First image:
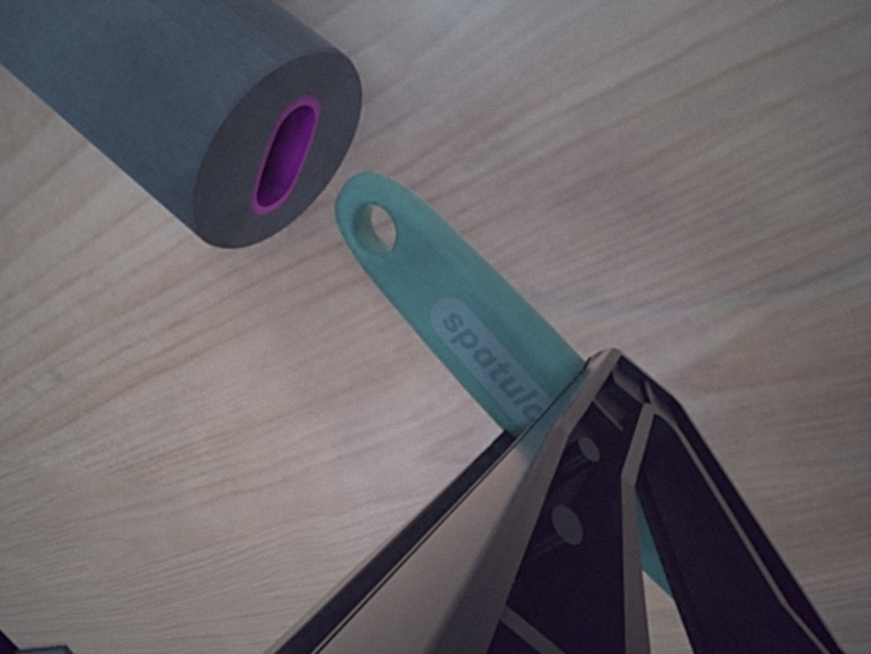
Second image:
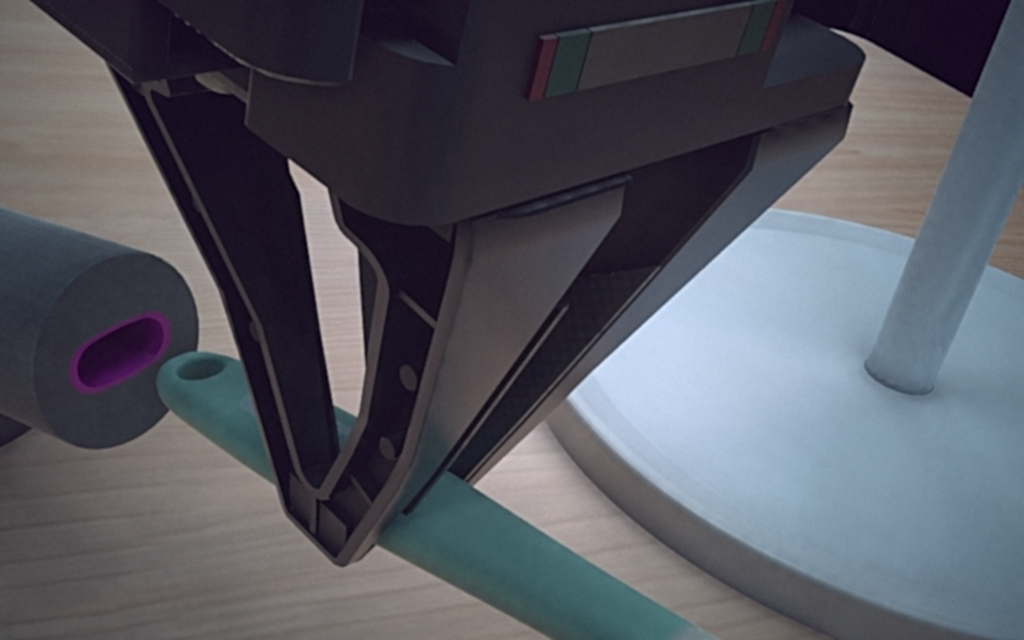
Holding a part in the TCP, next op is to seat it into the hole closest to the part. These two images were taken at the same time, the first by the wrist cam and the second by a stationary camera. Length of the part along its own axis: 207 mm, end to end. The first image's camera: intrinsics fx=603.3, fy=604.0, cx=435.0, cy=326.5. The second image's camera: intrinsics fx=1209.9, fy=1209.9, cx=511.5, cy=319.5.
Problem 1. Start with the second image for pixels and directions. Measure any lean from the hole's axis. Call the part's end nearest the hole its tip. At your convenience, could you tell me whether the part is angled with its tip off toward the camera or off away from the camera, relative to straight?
Away
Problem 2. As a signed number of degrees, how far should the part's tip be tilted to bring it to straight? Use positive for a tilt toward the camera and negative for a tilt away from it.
+7°
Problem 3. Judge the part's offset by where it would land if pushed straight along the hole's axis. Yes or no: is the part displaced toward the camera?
No
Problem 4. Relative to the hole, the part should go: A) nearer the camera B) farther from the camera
A
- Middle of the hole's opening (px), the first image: [285, 158]
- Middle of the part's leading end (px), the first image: [345, 185]
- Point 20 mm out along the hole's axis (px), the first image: [383, 238]
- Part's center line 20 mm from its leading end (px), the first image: [437, 283]
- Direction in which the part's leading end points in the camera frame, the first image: [-0.68, -0.73, 0.06]
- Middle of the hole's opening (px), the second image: [121, 352]
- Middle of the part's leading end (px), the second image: [175, 367]
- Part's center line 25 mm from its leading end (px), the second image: [263, 418]
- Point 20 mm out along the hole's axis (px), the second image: [202, 383]
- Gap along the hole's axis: 10.5 mm
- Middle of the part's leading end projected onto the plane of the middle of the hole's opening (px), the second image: [134, 351]
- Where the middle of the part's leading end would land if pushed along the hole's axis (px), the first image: [294, 144]
